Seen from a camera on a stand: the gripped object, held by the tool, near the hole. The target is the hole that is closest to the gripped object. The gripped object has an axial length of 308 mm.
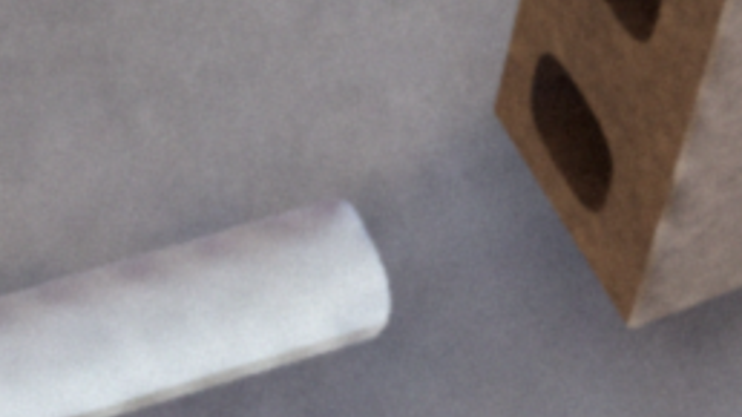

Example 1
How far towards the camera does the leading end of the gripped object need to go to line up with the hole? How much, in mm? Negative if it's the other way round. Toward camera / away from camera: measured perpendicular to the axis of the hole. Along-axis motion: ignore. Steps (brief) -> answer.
Leading end at (369, 262), hole at (570, 133)
Gap along the axis ≈ 21.8 mm
Pushed straight in, it lands at (606, 174)
Its miss has a component of 19.2 px nearer to the camera
Scale that way ≈ 4.79 px/mm
Offset = 19.2 / 4.79 = 4.0 mm
Answer: -4.0
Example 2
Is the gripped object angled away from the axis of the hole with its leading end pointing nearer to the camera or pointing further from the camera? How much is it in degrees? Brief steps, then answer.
If it were straight, the gripped object would be seen about 70° from end-on
It's seen about 76° from end-on
Its tail end leans 76 - 70 = 6° further from the camera, so its leading end points nearer to the camera
Answer: Nearer, 6°
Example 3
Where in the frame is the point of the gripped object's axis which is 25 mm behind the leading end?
(72, 357)
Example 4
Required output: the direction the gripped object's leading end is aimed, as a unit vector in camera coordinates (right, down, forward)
[0.91, -0.29, 0.29]
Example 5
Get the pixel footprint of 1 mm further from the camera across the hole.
4.7
